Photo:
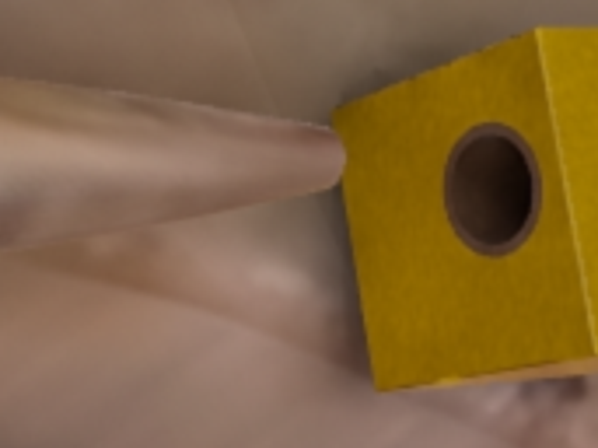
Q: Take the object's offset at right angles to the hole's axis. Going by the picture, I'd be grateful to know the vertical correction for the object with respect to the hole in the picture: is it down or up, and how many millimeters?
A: Down, 5 mm
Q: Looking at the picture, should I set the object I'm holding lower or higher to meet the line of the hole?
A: lower
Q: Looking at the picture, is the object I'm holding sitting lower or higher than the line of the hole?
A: higher
